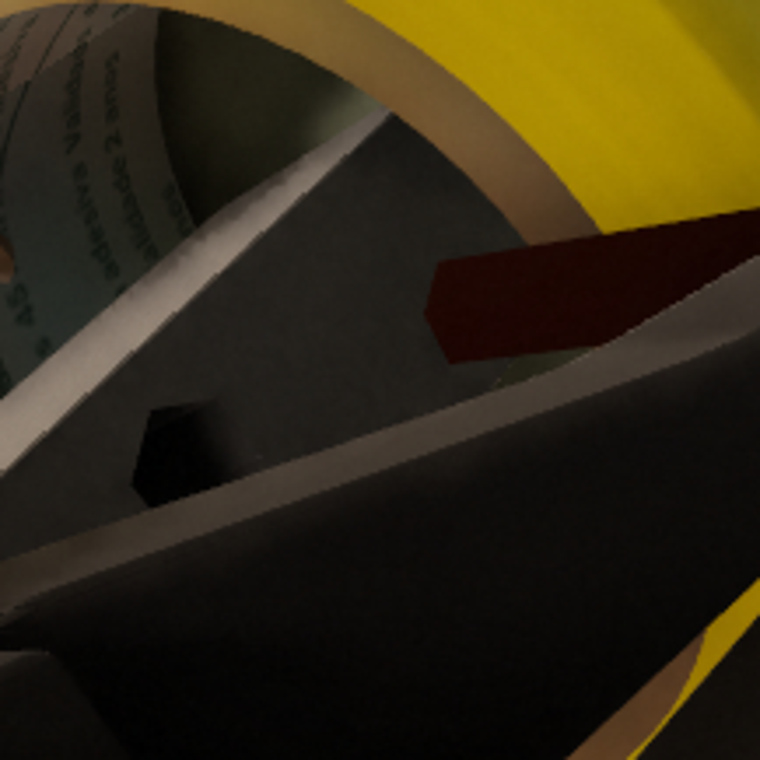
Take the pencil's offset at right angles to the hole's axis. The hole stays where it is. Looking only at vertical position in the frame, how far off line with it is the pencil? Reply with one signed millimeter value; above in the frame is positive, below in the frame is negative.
+1.7 mm

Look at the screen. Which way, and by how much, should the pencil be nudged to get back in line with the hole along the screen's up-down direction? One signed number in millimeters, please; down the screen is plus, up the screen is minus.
+1.7 mm

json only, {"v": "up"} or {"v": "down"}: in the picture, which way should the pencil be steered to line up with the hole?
{"v": "down"}

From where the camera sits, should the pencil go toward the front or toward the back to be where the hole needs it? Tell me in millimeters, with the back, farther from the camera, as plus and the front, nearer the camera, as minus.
+2.4 mm

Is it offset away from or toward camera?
Toward

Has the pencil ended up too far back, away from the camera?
No

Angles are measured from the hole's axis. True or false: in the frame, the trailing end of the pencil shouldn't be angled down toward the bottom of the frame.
True
